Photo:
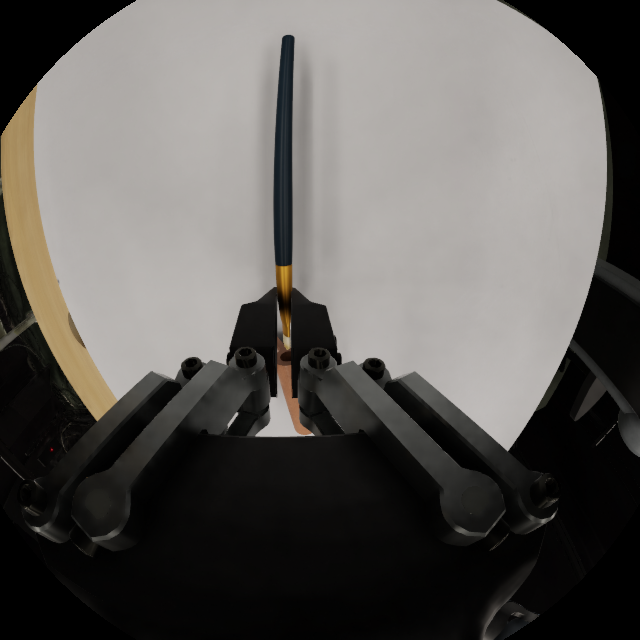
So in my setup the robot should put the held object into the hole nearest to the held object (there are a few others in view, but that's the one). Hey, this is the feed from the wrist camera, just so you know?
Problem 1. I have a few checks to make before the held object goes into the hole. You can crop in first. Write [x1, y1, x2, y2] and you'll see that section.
[250, 300, 350, 400]
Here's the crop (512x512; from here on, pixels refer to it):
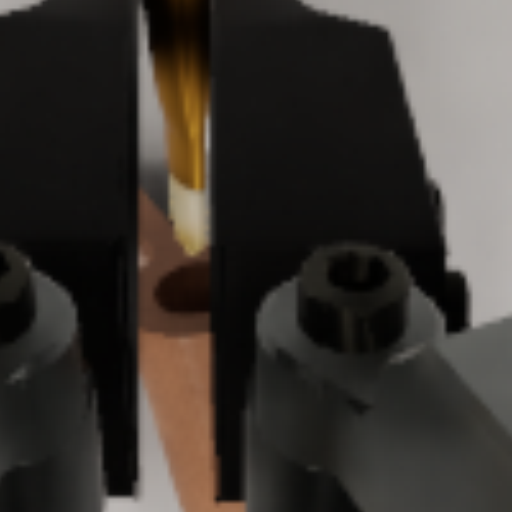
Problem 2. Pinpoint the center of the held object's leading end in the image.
[190, 252]
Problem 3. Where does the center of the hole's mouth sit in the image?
[195, 287]
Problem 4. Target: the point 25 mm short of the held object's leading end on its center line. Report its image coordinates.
[179, 21]
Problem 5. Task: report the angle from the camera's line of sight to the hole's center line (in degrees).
54°
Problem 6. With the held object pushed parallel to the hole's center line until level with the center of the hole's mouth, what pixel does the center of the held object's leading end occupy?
[196, 277]
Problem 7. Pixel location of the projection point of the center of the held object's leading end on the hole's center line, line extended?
[190, 263]
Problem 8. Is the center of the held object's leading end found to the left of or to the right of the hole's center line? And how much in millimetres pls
0 mm
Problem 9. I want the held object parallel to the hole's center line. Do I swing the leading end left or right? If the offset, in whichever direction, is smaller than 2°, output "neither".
right
